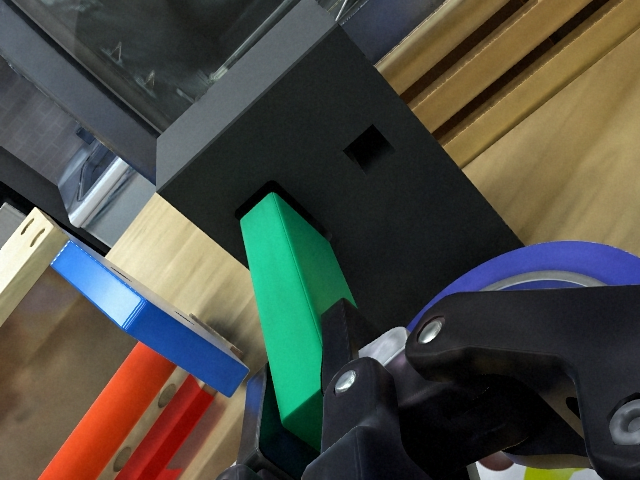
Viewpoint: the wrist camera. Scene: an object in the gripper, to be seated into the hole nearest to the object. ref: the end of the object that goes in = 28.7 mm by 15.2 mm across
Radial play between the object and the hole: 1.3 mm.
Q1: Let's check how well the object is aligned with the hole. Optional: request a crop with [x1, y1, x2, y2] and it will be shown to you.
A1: [170, 130, 410, 370]
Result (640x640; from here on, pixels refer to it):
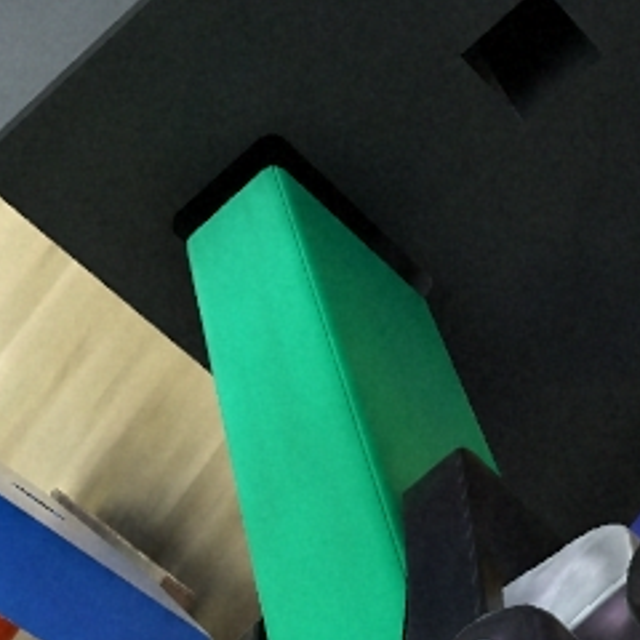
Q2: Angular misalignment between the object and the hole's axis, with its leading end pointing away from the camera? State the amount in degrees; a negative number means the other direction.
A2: 0
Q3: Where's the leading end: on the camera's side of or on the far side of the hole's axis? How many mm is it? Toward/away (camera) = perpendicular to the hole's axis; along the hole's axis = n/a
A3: camera's side, 1.9 mm
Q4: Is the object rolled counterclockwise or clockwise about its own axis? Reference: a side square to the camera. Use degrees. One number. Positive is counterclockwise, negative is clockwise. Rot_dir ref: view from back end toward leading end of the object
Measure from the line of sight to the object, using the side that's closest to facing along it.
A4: 27
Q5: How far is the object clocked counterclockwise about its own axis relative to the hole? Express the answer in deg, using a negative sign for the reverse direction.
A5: 0
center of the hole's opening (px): (304, 255)
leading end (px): (309, 276)
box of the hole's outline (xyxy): [163, 126, 438, 374]
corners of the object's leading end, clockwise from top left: (179, 244), (273, 158), (433, 306), (342, 385)
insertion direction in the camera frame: [-0.19, -0.48, 0.86]
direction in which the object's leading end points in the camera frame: [-0.19, -0.47, 0.86]
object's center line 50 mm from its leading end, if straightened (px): (388, 521)
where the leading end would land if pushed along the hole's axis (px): (298, 243)
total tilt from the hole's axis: 0 degrees
